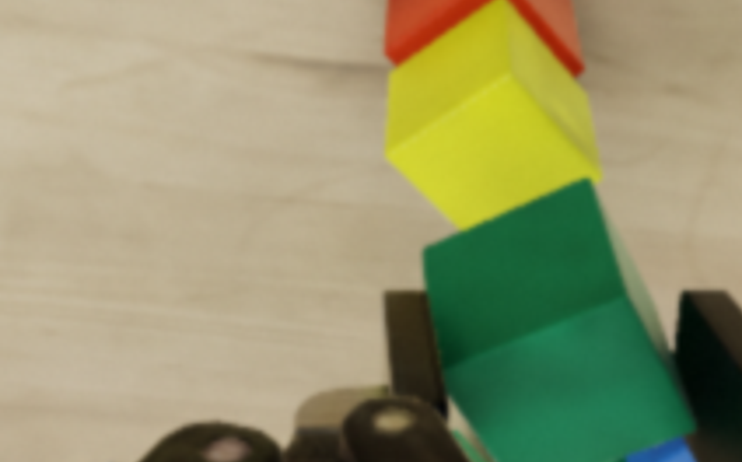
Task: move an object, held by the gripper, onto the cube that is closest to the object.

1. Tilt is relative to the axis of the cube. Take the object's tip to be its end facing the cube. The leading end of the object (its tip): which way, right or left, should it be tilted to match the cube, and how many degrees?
Right, 4°
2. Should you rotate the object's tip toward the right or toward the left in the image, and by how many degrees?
Toward the right, 4°
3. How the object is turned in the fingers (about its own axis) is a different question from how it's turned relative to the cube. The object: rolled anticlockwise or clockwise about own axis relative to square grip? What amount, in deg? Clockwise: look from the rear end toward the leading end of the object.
anticlockwise, 29°
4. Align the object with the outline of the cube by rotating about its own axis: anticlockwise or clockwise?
anticlockwise
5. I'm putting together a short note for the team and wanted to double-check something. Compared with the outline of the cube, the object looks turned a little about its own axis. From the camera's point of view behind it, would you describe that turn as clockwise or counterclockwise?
Clockwise
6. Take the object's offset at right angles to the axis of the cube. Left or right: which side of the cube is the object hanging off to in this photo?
right
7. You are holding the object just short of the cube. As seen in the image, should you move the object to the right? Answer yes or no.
No
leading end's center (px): (539, 274)
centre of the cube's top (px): (494, 168)
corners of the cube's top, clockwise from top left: (381, 156), (509, 71), (605, 181), (480, 253)
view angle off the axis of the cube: 37°
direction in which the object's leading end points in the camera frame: [-0.02, -0.60, 0.80]
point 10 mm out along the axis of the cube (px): (496, 202)
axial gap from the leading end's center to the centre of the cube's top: 30 mm
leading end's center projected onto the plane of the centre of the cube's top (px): (528, 166)
